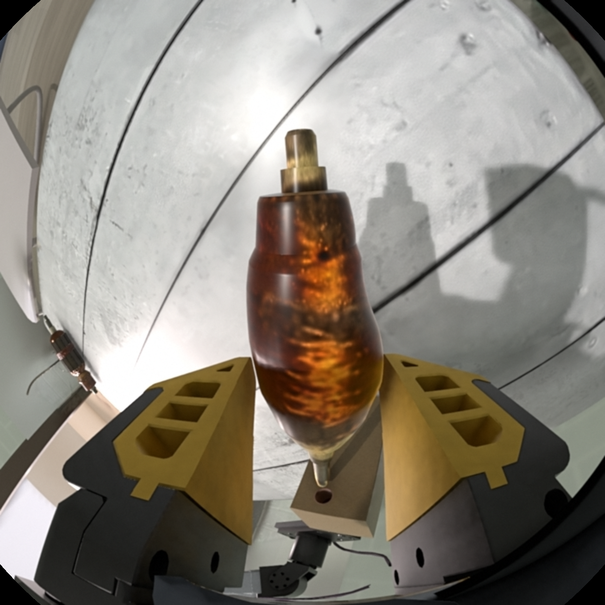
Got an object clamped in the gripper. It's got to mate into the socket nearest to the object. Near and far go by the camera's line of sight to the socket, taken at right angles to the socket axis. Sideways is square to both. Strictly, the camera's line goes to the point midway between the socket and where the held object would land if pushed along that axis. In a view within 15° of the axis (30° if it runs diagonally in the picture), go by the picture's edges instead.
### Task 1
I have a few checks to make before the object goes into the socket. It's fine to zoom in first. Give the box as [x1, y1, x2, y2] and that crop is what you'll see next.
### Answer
[270, 410, 370, 510]
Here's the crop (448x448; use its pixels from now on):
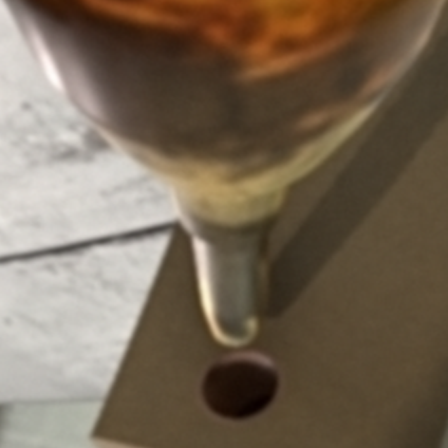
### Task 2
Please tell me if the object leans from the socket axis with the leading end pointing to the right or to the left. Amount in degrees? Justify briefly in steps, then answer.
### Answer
Leading end at (236, 328)
50 mm back along its center line: (217, 82)
If it were straight, that would be at (102, 97)
The difference has a component of 105.4 px to the right
At about 11.09 px/mm, that's 105.4 / 11.09 = 9.5 mm
Its back end leans asin(9.5 / 50) = 11° that way, so its leading end points to the left
Answer: Left, 11°
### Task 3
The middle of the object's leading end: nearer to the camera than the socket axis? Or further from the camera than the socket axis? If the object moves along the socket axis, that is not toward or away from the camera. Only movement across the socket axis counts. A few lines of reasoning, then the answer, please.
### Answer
Leading end at (236, 328), socket at (239, 385)
Gap along the axis ≈ 1.3 mm
Pushed straight in, it lands at (239, 332)
Its miss has a component of 46.3 px further from the camera
Scale that way ≈ 7.1 px/mm
Offset = 46.3 / 7.1 = 6.5 mm
Answer: Further
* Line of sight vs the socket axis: 27°
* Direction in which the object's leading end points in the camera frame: [0.09, 0.90, 0.43]
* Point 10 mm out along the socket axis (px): (218, 353)
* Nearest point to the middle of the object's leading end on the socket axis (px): (237, 381)
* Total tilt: 12°
